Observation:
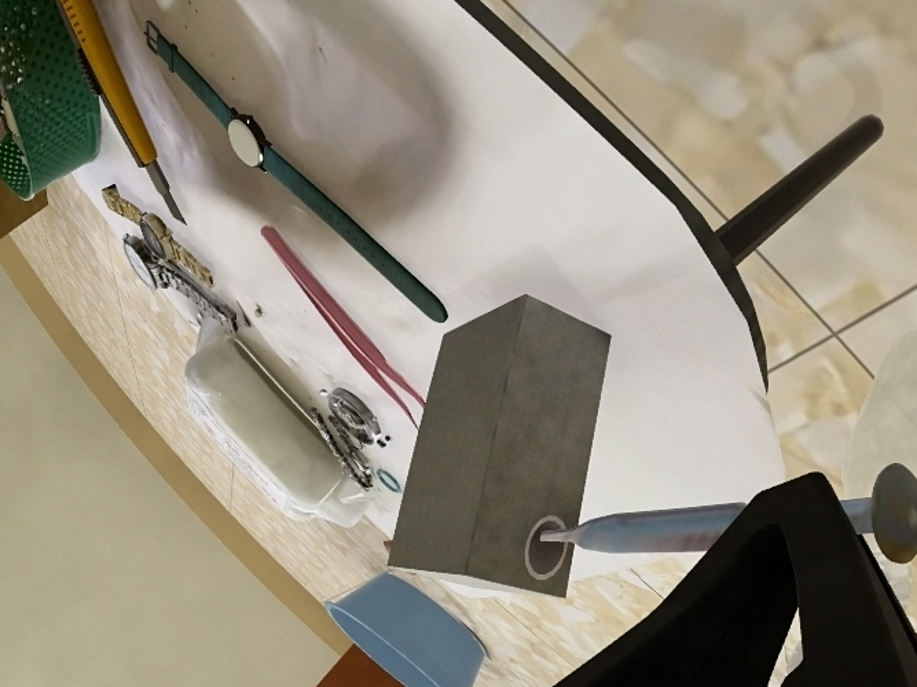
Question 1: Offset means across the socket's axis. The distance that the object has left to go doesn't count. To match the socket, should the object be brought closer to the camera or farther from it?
Farther

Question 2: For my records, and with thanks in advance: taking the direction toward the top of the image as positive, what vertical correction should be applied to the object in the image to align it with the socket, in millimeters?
-3.1 mm
